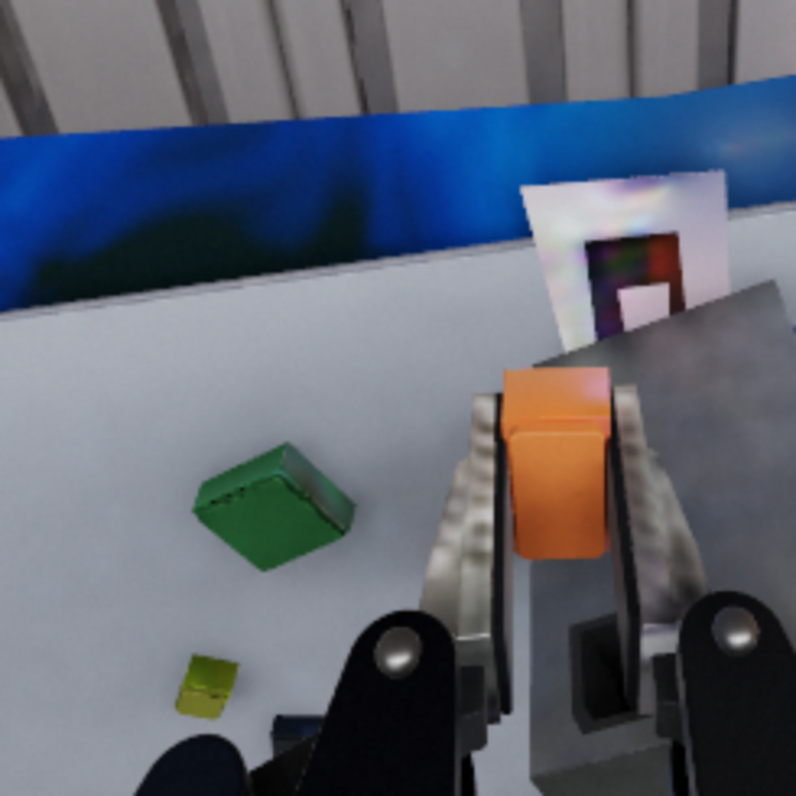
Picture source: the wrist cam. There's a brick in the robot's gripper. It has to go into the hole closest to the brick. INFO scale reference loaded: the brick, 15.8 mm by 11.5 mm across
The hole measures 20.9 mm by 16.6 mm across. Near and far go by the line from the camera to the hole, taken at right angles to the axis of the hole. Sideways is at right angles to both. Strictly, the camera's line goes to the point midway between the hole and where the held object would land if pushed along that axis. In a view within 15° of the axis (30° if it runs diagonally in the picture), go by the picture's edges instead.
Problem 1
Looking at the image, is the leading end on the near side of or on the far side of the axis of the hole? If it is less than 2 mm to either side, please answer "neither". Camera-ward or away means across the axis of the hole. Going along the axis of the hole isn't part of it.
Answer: neither
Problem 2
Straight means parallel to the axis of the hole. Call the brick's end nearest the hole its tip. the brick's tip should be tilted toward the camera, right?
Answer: yes
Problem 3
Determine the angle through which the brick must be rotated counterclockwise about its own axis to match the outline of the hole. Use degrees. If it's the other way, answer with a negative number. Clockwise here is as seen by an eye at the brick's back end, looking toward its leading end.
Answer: 1
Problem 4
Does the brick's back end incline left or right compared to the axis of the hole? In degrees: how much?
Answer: Right, 19 deg
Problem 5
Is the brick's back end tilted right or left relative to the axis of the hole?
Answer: Right
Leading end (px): [561, 531]
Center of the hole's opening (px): [634, 660]
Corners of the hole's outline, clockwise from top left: [580, 632], [681, 602], [695, 692], [584, 723]
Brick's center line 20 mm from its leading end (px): [558, 450]
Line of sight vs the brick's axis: 34 deg
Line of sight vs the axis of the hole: 35 deg
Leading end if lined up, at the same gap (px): [550, 542]
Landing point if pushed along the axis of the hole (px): [643, 649]
